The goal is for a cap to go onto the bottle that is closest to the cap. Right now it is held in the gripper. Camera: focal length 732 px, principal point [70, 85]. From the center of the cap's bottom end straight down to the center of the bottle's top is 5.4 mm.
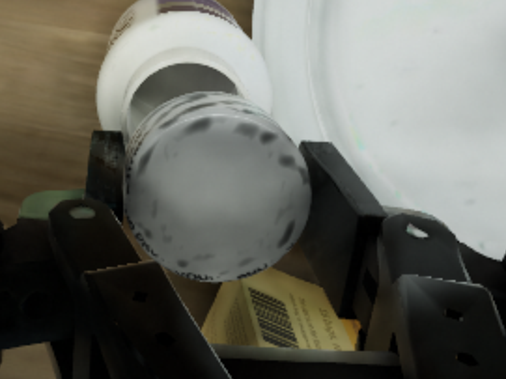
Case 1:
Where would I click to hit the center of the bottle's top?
[187, 122]

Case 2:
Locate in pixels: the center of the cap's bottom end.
[206, 170]

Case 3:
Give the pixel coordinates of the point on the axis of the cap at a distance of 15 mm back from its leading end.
[216, 194]

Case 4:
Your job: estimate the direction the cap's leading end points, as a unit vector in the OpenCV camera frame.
[0.05, -0.23, 0.97]

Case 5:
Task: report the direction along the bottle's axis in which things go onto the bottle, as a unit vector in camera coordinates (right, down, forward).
[0.10, -0.23, 0.97]

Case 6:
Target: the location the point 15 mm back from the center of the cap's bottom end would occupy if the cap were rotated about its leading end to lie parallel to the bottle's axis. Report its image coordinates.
[212, 195]

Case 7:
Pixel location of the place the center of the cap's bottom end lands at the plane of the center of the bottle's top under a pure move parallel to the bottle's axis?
[204, 163]

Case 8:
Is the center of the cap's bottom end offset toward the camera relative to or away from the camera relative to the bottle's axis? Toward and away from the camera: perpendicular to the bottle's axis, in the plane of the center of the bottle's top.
Away

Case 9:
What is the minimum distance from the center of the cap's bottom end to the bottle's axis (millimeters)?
10.9 mm
